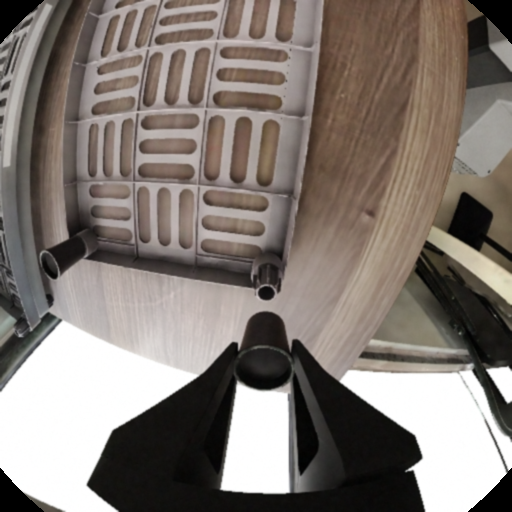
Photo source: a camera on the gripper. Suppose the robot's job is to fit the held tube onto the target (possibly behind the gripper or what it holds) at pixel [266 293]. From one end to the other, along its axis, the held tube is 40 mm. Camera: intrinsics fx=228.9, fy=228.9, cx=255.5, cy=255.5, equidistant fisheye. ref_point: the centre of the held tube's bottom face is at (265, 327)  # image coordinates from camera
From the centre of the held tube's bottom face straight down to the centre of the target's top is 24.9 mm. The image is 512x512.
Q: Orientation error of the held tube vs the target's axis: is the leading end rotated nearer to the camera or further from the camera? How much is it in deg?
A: 13° further
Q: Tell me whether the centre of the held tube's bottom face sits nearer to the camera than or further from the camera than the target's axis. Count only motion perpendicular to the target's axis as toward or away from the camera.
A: Further
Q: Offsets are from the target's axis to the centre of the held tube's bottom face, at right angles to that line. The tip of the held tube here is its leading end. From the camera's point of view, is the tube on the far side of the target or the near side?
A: The far side
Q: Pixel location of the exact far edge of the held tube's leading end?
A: (265, 343)
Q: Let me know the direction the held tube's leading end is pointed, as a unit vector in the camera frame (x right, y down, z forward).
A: [0.06, -0.20, 0.98]
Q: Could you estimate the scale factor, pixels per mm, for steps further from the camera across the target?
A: 1.3
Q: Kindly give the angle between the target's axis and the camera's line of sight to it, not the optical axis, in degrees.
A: 33
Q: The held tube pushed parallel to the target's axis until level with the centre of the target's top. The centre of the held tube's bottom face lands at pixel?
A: (266, 302)
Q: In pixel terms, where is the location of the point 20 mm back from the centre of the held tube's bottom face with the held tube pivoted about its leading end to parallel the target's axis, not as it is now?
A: (264, 352)
